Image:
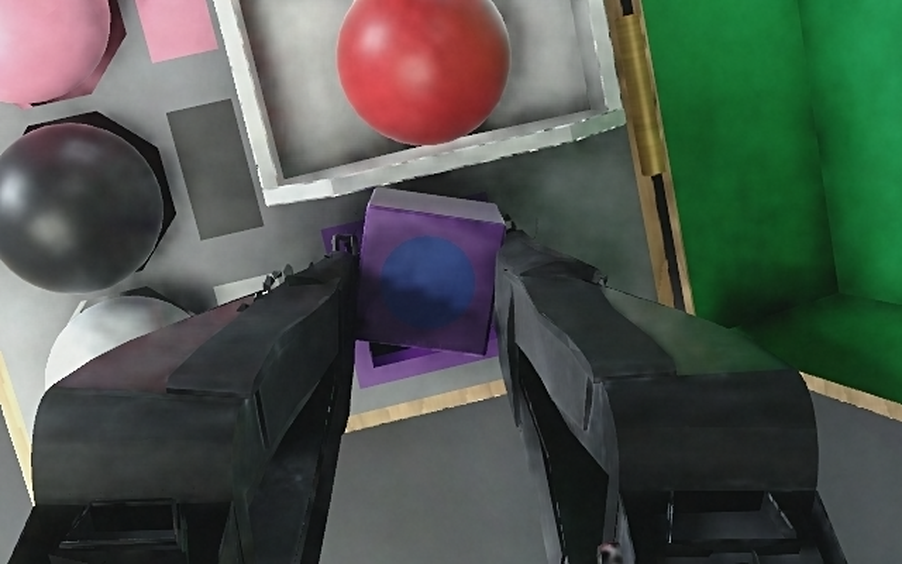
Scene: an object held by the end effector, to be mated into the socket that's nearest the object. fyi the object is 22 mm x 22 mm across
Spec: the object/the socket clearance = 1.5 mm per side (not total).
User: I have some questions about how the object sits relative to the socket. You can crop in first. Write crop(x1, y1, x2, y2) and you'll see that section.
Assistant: crop(270, 0, 650, 380)
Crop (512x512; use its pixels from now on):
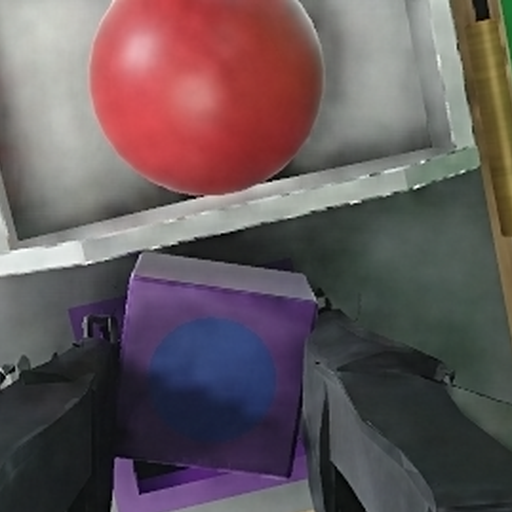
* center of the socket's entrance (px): [204, 392]
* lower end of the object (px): [212, 343]
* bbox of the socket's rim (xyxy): [97, 288, 308, 494]
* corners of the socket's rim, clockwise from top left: [97, 326], [274, 288], [308, 456], [135, 494]
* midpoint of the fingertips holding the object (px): [214, 333]
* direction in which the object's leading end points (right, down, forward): [-0.02, -0.22, 0.97]
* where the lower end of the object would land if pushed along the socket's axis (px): [206, 330]
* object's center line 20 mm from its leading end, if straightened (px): [225, 370]

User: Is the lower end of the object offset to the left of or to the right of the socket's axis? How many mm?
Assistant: right, 0.3 mm

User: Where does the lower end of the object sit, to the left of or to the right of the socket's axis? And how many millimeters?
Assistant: right, 0.3 mm

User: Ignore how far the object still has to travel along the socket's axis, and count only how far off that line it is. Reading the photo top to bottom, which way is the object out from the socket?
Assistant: Toward the top

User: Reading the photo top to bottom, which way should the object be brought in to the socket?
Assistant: Toward the bottom

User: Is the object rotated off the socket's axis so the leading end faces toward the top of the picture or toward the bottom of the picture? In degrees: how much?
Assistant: up, 2.2 degrees

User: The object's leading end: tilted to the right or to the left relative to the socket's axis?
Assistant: right

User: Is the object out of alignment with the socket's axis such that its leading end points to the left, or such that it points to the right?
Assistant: right

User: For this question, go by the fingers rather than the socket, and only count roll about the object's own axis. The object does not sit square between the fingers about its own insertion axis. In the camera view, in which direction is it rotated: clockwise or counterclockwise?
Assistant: Clockwise

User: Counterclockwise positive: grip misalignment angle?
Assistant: -9.7°

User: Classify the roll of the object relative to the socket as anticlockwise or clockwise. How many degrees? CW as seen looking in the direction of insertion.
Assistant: clockwise, 19.6 degrees

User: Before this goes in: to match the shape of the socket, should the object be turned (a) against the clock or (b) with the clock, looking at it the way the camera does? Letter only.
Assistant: a
